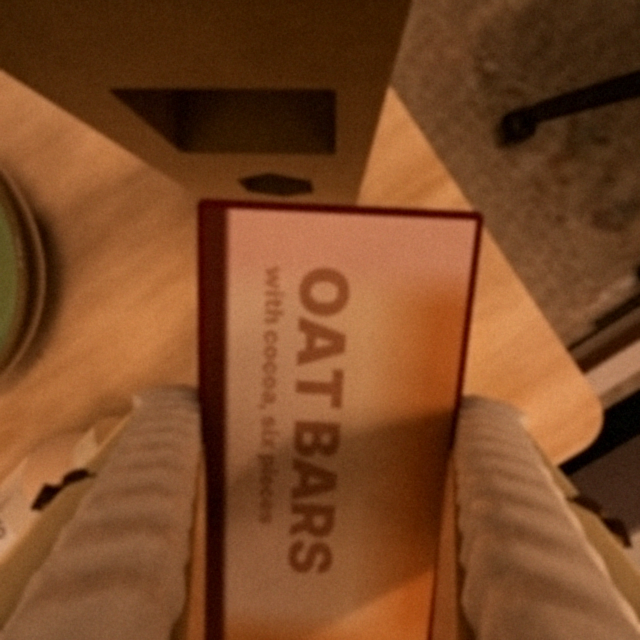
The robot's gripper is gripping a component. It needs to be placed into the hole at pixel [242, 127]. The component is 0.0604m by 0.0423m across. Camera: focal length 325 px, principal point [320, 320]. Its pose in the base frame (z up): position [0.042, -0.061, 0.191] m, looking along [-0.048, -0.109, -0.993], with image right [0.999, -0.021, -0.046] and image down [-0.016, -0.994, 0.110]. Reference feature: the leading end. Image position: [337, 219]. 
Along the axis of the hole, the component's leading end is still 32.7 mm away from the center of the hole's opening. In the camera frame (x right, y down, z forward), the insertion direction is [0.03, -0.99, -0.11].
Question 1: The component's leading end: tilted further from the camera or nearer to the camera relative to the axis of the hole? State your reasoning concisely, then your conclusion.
Leading end at [337, 219]
50 mm back along its center line: [327, 396]
If it were straight, that would be at [331, 399]
The difference has a component of 2.5 px further from the camera
At about 1.31 px/mm, that's 2.5 / 1.31 = 1.9 mm
Its tail end leans asin(1.9 / 50) = 2° that way, so its leading end points nearer to the camera
Answer: nearer
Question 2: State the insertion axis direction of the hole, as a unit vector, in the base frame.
[0.05, 1.00, 0.00]
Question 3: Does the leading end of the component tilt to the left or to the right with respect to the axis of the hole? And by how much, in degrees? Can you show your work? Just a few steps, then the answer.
Leading end at [337, 219]
50 mm back along its center line: [327, 396]
If it were straight, that would be at [331, 399]
The difference has a component of 3.3 px to the left
At about 3.43 px/mm, that's 3.3 / 3.43 = 1.0 mm
Its tail end leans asin(1.0 / 50) = 1° that way, so its leading end points to the right
Answer: right, 1°
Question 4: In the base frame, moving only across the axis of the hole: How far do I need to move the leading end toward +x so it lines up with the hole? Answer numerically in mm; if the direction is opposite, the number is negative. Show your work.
Move to the right ≈ -28.2 mm, along [0.99, -0.05, -0.16]
Move further from the camera ≈ 26.2 mm, along [-0.16, 0.01, -0.99]
x: -28.2 × 0.99 + 26.2 × -0.16 = -32.1 mm
Answer: -32.1
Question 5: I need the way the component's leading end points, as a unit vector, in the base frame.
[0.07, 1.00, 0.03]
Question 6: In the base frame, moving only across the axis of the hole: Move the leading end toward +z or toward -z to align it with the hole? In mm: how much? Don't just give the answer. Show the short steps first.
Move to the right ≈ -28.2 mm, along [0.99, -0.05, -0.16]
Move further from the camera ≈ 26.2 mm, along [-0.16, 0.01, -0.99]
z: -28.2 × -0.16 + 26.2 × -0.99 = -21.4 mm
Answer: -z, 21.4 mm
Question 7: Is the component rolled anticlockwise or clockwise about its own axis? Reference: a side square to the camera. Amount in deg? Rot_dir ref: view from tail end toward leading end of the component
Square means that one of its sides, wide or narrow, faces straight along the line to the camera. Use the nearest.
clockwise, 1°
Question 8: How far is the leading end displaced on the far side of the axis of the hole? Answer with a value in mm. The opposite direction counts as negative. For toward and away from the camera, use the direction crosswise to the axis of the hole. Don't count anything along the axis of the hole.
-26.2
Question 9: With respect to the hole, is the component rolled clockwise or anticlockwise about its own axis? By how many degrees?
clockwise, 1°
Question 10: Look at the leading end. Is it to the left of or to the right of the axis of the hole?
right
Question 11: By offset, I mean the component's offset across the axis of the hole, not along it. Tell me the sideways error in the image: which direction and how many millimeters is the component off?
Right, 28.2 mm
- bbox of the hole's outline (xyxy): [105, 88, 336, 154]
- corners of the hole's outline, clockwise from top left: [105, 88], [336, 88], [335, 154], [181, 153]
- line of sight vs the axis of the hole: 67°
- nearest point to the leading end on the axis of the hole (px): [242, 230]
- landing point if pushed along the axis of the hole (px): [341, 89]
